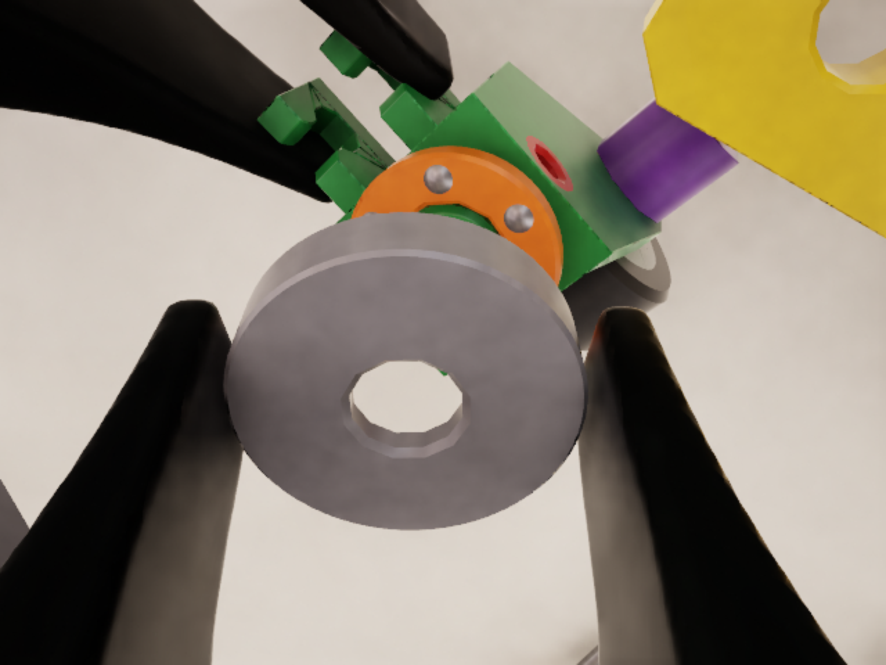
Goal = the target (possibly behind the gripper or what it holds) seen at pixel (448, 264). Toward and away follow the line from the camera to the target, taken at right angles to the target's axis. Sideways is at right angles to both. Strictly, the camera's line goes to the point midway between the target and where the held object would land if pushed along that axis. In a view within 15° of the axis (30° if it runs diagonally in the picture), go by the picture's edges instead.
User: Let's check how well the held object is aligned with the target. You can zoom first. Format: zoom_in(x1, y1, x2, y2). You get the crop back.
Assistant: zoom_in(200, 80, 720, 600)
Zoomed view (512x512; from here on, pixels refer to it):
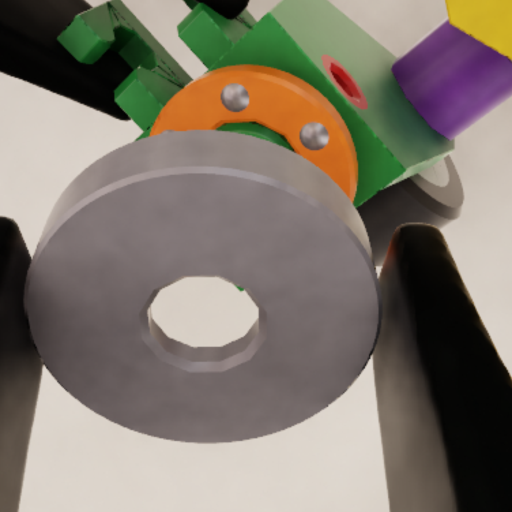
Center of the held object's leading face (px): (206, 277)
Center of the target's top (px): (245, 181)
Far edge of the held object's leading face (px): (141, 382)
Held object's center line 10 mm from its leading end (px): (203, 323)
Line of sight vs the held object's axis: 37°
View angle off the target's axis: 26°
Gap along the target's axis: 35.6 mm
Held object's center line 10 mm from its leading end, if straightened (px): (185, 314)
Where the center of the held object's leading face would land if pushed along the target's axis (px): (260, 183)
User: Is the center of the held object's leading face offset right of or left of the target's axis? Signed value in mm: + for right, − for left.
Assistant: 2.7
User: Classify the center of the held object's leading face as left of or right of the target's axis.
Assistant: Right
